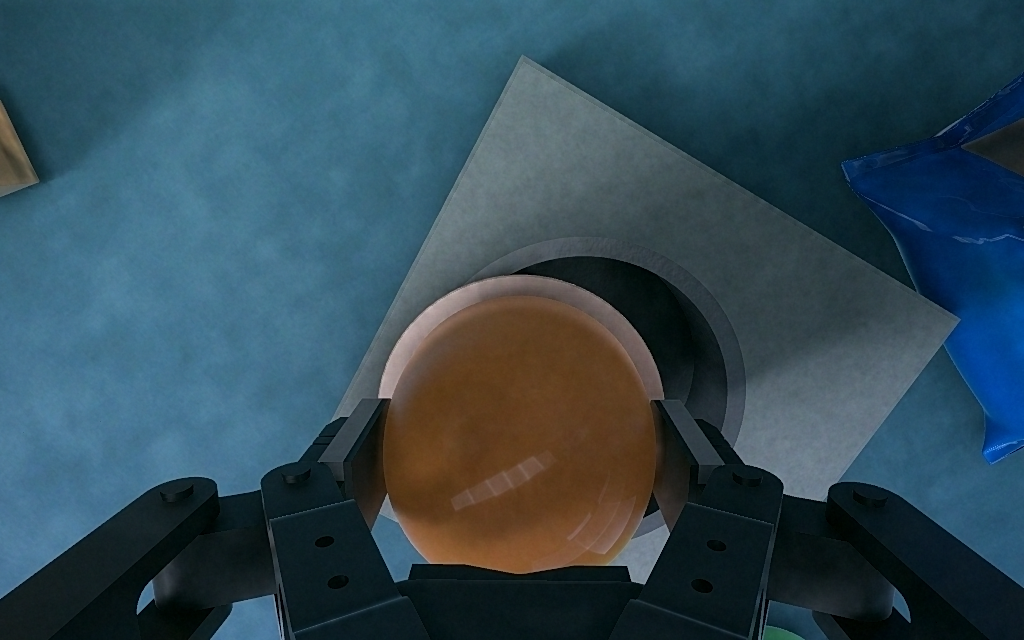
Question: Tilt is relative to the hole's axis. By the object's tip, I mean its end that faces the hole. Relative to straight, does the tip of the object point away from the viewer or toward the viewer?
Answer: away
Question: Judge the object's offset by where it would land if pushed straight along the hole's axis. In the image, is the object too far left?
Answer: Yes
